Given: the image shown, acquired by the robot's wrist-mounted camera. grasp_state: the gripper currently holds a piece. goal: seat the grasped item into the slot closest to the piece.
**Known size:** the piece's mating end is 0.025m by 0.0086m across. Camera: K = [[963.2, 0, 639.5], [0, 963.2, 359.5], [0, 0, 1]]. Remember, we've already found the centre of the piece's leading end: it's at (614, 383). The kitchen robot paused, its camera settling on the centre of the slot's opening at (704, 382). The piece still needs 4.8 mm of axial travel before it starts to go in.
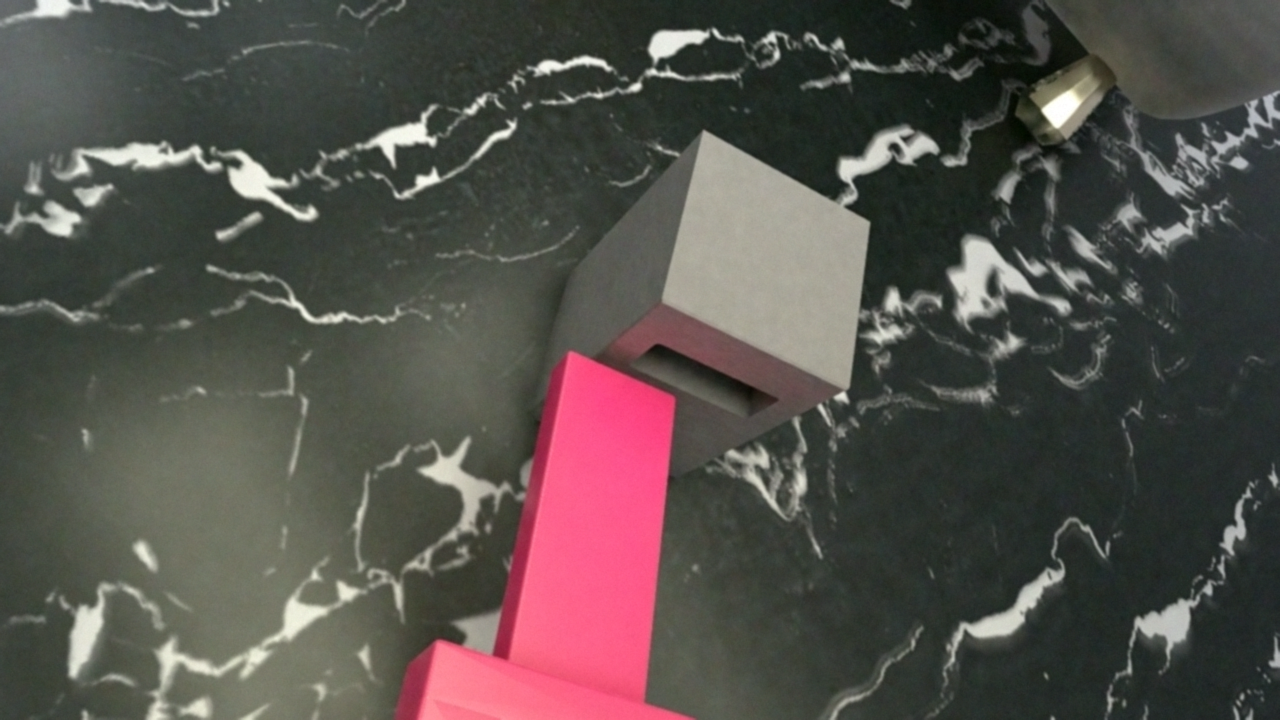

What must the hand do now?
Tilt the piece's back end 5.2 degrees left and 10.2 degrees to the far side, pivoting on its leading end. Move the piece 18.0 mm right. Then guide it straight in.
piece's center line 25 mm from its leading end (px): (598, 487)
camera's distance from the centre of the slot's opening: 20.0 cm
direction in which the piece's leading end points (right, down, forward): [0.11, -0.77, 0.63]
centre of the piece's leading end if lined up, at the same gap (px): (699, 402)
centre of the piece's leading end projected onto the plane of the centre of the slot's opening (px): (619, 363)
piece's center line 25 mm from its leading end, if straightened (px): (585, 494)
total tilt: 11.4 degrees
